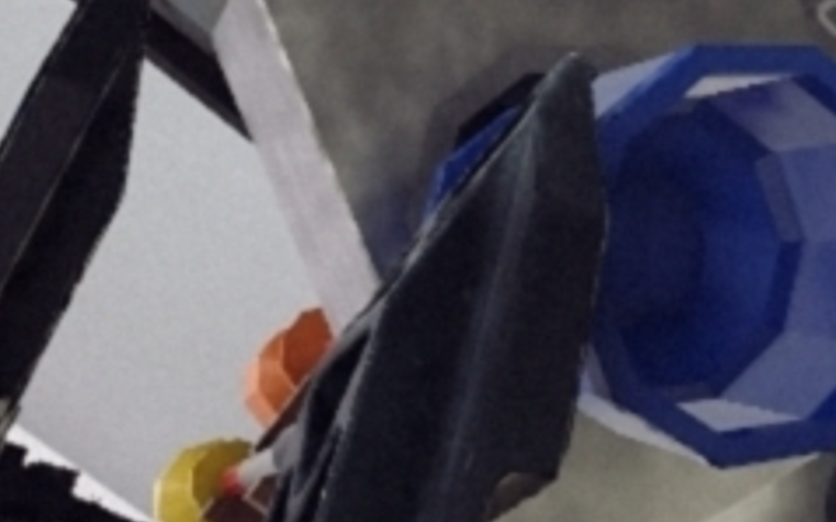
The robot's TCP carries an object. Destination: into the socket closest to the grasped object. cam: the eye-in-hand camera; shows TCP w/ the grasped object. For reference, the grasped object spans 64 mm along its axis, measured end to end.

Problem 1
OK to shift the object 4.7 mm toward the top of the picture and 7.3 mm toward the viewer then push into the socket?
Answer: Not yet. That move goes the wrong way. Tilt the object's rear end 6° toward the top of the picture and 2° away from the viewer, pivoting on its leading end. Shift the object 4.7 mm toward the top of the picture and 7.3 mm away from the viewer. Then push it straight in.
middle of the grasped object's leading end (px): x=560, y=248
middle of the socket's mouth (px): x=582, y=208
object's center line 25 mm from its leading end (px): x=626, y=249
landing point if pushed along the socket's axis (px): x=550, y=252
